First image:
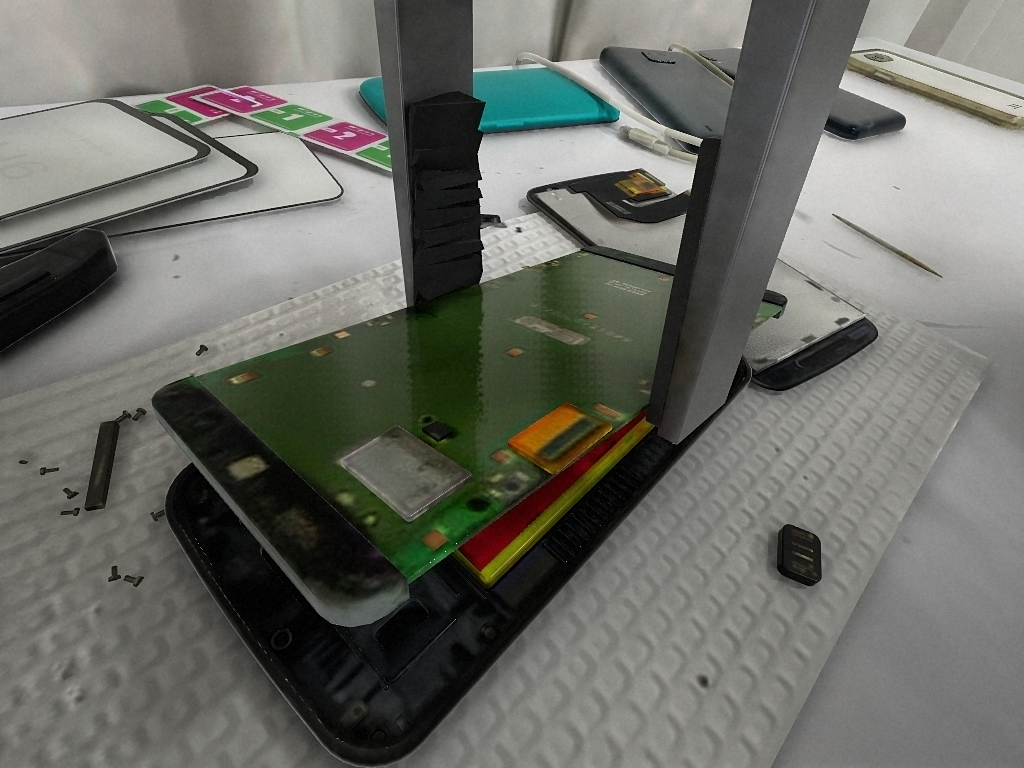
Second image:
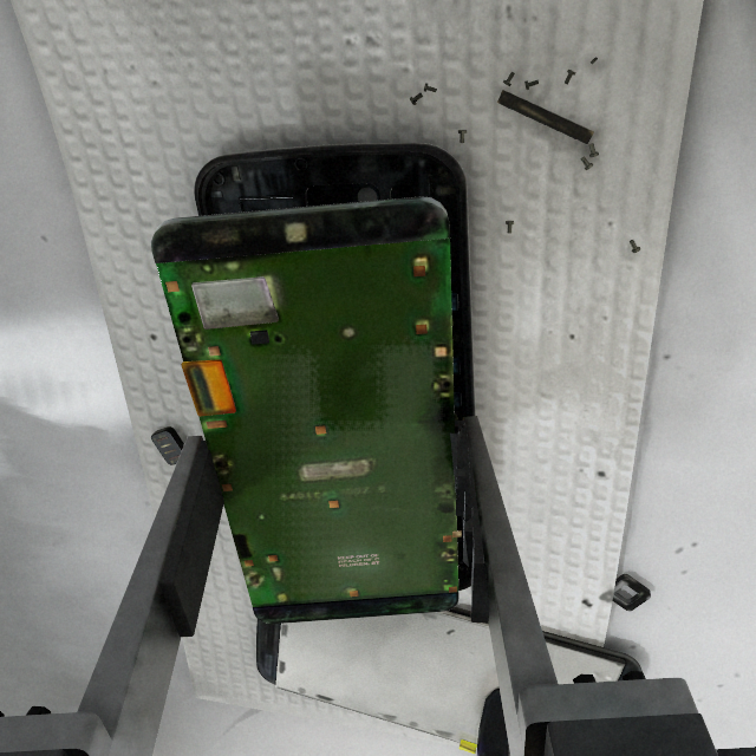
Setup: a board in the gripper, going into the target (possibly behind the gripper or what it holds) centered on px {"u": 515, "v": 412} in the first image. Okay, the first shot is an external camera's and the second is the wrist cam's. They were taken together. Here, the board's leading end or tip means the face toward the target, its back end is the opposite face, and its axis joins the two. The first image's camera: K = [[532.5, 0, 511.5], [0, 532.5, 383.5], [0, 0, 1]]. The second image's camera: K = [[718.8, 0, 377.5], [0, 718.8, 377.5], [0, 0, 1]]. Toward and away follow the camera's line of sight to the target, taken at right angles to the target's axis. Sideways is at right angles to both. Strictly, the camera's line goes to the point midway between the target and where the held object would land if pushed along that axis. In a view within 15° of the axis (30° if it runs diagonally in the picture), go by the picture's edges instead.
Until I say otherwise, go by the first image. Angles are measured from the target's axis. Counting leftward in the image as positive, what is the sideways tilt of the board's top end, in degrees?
8°
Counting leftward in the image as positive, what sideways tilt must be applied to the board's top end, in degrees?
-8°
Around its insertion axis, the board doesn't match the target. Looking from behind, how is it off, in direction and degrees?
Clockwise by 2°
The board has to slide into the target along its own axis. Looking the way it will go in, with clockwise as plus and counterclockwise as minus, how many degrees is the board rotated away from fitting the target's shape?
+2°
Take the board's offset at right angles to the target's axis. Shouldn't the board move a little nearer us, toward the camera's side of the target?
Yes
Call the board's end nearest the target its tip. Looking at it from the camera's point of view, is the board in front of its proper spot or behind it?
behind
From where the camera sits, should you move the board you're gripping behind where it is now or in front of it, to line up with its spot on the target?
In front
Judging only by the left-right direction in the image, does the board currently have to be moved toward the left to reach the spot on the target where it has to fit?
Yes
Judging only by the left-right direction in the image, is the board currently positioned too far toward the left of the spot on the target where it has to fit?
No
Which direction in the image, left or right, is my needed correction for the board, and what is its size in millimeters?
Left, 1.4 mm
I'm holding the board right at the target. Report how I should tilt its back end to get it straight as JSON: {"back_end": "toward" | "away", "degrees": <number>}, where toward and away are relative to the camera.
{"back_end": "toward", "degrees": 14}
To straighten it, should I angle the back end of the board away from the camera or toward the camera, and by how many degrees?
Toward the camera, 14 degrees
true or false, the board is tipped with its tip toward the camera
true
